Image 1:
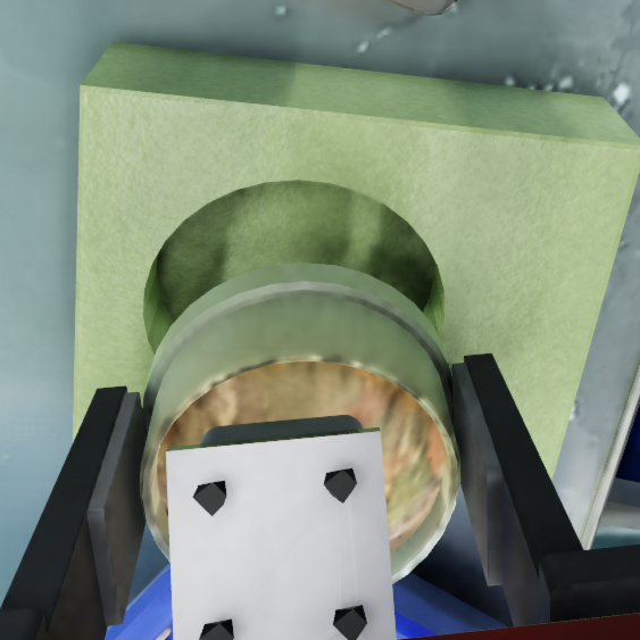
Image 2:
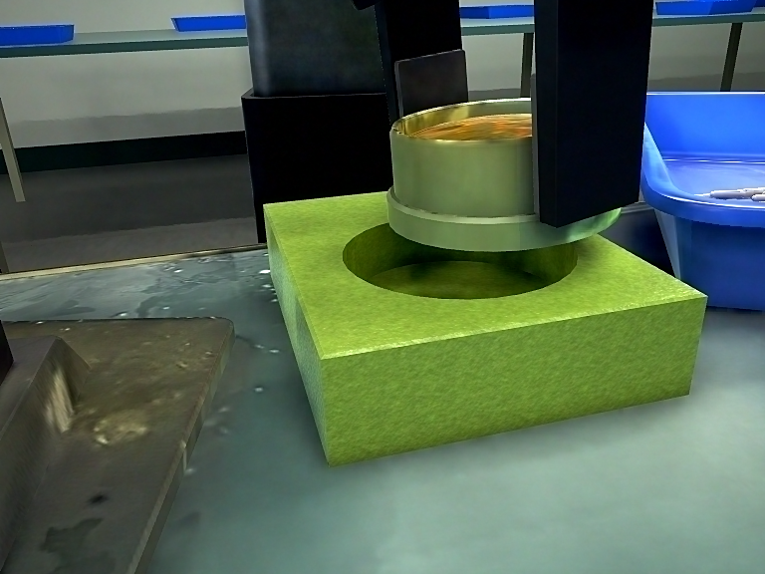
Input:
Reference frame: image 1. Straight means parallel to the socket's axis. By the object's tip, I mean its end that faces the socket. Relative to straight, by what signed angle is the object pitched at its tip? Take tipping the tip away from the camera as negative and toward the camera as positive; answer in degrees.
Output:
-4°

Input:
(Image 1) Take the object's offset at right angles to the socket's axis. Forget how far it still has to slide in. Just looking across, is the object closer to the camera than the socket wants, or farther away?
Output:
farther away

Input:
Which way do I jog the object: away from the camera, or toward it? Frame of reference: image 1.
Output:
toward

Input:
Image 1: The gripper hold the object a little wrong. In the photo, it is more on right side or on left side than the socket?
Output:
Right side

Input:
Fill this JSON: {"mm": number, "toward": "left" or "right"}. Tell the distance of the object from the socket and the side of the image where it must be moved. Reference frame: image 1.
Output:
{"mm": 2.0, "toward": "left"}
